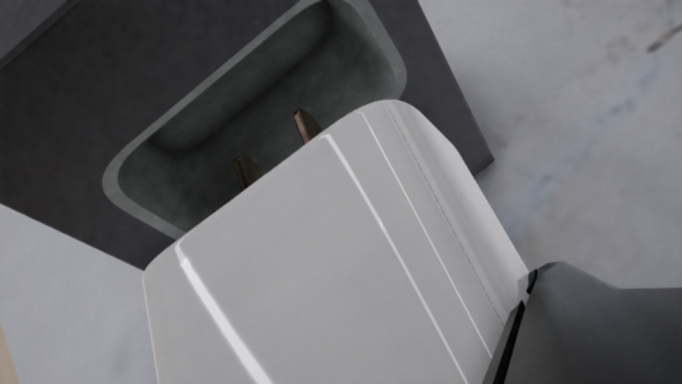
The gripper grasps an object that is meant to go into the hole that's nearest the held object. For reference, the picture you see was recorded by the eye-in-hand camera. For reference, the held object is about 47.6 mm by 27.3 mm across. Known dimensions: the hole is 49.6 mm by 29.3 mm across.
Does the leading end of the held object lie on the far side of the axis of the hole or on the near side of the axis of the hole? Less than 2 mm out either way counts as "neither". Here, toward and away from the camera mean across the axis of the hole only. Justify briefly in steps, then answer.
Leading end at [273, 136], hole at [265, 131]
Gap along the axis ≈ 6.2 mm
Pushed straight in, it lands at [260, 114]
Its miss has a component of 17.0 px to the near side
Scale that way ≈ 4.38 px/mm
Offset = 17.0 / 4.38 = 3.9 mm
So: Near side
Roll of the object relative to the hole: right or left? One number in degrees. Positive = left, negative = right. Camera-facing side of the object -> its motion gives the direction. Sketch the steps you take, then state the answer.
Across its leading end, its midline runs from [242, 160] to [306, 110]
Matched to the hole, that would run from [238, 157] to [310, 113]
So it's rolled about 8° left
So: 8
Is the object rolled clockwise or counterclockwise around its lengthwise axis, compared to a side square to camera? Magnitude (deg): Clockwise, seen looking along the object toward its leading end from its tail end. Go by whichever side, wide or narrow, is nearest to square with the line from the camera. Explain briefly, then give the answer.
Across its leading end, its midline runs from [242, 160] to [306, 110]
Square to the camera, that would run from [232, 150] to [314, 121]
So it's rolled about 27° counterclockwise
So: 27° counterclockwise
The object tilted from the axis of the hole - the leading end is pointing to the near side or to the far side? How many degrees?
6° to the near side
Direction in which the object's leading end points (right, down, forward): [-0.32, -0.78, 0.54]
